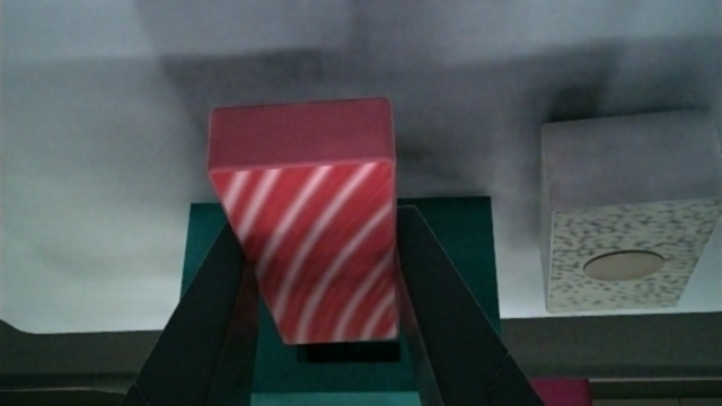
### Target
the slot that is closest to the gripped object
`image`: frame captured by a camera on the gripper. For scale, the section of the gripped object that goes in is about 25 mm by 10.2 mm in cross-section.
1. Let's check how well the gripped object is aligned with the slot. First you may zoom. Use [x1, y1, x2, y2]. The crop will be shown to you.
[220, 20, 600, 400]
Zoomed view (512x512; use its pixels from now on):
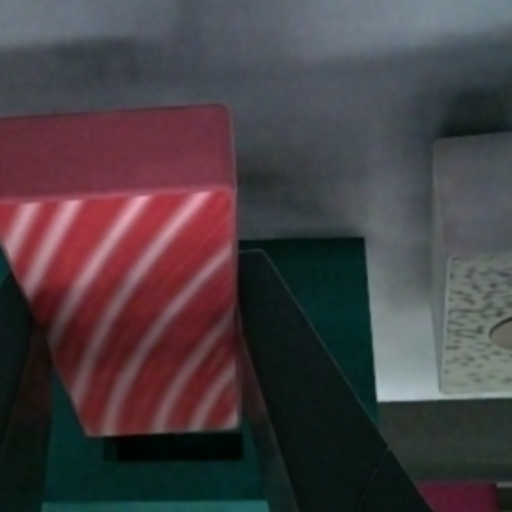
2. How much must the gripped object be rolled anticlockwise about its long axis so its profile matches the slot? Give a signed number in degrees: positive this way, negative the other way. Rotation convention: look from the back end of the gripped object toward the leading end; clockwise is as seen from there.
-3
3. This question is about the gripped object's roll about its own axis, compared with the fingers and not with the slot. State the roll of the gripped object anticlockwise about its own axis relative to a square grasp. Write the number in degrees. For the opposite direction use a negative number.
-1
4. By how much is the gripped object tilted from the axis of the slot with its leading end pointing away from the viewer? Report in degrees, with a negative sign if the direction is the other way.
-1
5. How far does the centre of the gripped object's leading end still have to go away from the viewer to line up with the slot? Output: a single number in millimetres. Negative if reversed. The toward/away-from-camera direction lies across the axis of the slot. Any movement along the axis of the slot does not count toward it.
3.2
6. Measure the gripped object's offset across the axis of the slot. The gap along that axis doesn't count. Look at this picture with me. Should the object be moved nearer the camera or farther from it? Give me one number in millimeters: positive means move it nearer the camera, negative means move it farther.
-3.2 mm
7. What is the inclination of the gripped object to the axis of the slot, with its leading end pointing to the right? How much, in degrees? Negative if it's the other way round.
-1
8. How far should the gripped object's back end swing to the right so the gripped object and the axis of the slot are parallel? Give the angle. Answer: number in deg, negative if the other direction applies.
-1
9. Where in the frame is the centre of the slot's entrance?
(172, 431)
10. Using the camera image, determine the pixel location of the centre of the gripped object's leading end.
(162, 403)
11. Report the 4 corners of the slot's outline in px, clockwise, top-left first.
(105, 404), (241, 402), (242, 460), (102, 461)
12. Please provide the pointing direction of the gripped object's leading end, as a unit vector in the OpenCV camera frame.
[0.05, 0.47, 0.88]
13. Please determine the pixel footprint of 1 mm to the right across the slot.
5.4
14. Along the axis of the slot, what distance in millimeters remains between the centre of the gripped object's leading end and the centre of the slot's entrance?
26.3 mm
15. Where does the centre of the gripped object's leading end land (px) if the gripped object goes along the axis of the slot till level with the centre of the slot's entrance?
(175, 448)
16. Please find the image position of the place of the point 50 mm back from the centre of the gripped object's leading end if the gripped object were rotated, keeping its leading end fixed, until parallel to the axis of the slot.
(125, 272)
